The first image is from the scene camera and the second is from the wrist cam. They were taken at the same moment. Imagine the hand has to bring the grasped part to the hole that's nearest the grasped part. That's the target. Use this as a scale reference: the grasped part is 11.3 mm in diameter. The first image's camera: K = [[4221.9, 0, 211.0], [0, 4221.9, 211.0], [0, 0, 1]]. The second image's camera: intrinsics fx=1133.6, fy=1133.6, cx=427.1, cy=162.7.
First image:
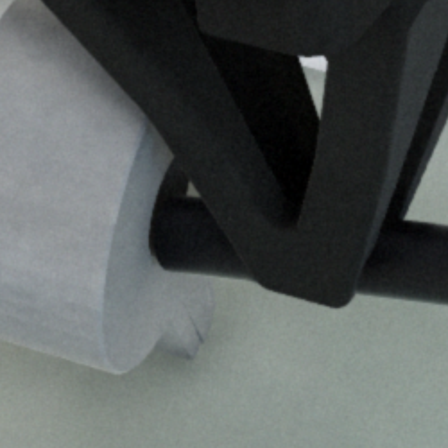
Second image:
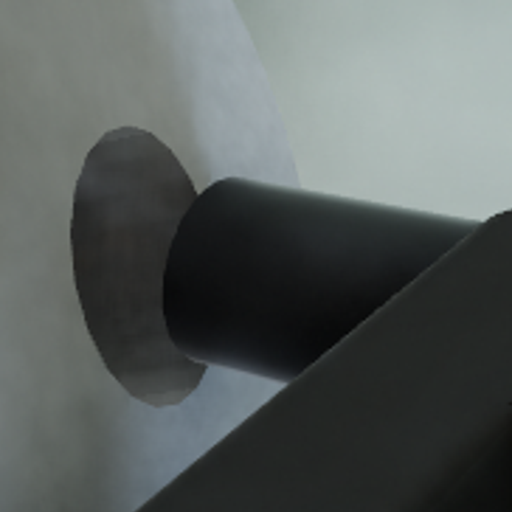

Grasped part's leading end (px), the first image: (175, 233)
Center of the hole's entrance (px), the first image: (169, 203)
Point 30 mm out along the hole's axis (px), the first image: (362, 259)
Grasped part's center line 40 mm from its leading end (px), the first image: (410, 261)
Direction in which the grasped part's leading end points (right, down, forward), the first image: [-0.83, -0.09, 0.55]
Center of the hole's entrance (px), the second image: (153, 264)
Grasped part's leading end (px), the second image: (221, 269)
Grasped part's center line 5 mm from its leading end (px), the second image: (292, 284)
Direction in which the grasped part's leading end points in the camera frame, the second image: [-0.90, -0.15, 0.41]
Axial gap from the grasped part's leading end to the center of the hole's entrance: 2 mm
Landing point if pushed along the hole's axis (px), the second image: (187, 275)
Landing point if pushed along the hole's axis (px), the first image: (160, 229)

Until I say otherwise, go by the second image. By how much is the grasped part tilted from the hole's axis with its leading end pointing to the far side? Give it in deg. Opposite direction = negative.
10

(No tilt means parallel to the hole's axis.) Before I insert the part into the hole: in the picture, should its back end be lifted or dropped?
Lifted

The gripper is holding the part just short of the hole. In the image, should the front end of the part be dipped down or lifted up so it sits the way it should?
down

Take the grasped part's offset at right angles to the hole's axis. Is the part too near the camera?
No

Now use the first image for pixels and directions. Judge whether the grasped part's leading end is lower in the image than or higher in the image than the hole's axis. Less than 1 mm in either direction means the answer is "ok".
Lower

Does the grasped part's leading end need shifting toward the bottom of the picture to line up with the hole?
No
